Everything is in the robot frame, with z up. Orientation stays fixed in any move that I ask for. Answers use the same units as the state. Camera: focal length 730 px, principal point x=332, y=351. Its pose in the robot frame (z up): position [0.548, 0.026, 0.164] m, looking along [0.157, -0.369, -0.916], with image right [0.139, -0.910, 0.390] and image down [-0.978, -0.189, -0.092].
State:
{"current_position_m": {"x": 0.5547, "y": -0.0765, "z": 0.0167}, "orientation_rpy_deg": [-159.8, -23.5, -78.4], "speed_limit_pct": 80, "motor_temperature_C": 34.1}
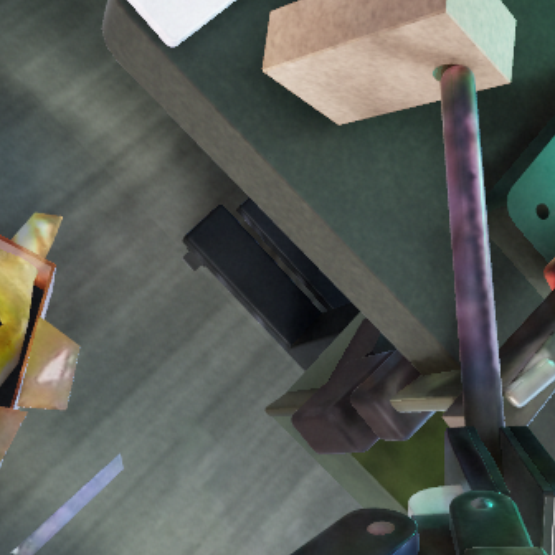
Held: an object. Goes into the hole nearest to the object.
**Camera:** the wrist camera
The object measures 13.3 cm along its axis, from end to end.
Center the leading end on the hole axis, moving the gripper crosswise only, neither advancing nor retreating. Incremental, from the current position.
{"x": 0.0000, "y": -0.0012, "z": -0.0048}
